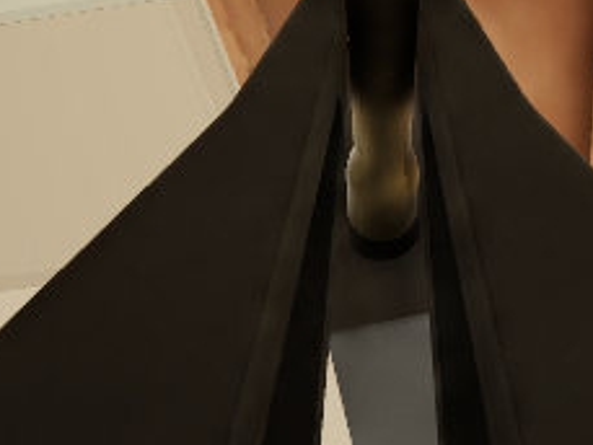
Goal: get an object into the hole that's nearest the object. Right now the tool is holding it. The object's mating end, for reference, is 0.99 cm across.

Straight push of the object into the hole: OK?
Not yet. Swing the object's back end 6° left and 4° away from the camera, pivoting on its leading end. Then push it straight in.
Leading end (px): (382, 212)
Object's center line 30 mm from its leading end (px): (382, 62)
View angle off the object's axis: 36°
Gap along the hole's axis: 2.7 mm
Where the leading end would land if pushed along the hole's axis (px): (384, 224)
